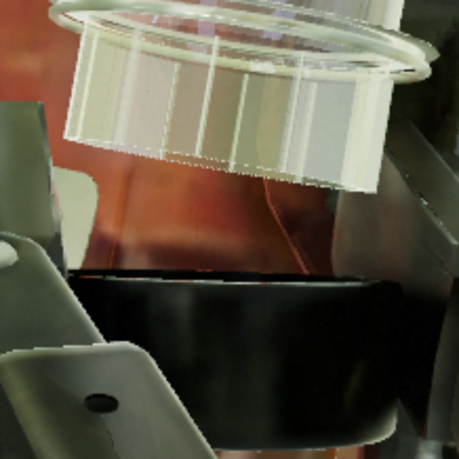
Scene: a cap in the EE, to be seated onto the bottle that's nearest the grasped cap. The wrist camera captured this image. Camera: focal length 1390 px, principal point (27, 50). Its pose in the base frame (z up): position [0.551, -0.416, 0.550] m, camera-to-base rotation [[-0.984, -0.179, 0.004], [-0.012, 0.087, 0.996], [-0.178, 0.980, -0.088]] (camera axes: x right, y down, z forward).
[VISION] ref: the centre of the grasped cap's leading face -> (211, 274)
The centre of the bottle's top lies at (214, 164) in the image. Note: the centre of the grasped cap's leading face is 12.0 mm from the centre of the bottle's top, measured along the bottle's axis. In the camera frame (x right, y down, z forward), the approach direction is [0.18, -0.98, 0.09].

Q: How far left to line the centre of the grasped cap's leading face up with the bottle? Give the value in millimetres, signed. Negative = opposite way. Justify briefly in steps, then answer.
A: Leading end at (211, 274), bottle at (214, 164)
Gap along the axis ≈ 12.0 mm
Pushed straight on, it lands at (228, 167)
Its miss has a component of 14.6 px right
Scale that way ≈ 9.11 px/mm
Offset = 14.6 / 9.11 = 1.6 mm
=> 1.6
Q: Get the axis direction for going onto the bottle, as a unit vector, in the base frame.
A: [0.00, 0.00, -1.00]
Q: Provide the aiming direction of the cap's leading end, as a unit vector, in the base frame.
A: [0.15, 0.03, -0.99]
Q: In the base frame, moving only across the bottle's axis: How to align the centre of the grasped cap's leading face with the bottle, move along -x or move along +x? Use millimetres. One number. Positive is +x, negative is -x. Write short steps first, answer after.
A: Move right ≈ -1.6 mm, along [-0.99, -0.15, 0.00]
Move to the far side ≈ 0.0 mm, along [-0.15, 0.99, 0.00]
x: -1.6 × -0.99 + 0.0 × -0.15 = 1.6 mm
=> 1.6
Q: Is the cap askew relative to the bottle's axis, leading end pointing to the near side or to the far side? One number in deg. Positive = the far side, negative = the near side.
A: 1
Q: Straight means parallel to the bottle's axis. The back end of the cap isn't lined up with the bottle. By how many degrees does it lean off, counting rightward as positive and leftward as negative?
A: +9°
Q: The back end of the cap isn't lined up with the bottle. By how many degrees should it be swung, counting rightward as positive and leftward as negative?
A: -9°
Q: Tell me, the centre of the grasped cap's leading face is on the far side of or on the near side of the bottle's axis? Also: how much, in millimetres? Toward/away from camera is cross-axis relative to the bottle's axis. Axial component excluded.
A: Can't tell exactly from this view: somewhere between 5.0 mm to the near side and 26.0 mm to the far side. A closer look or another angle would help.
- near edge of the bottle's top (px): (214, 159)
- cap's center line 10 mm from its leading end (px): (209, 367)
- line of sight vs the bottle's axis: 88 degrees
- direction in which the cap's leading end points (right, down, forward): [0.03, -0.99, 0.12]
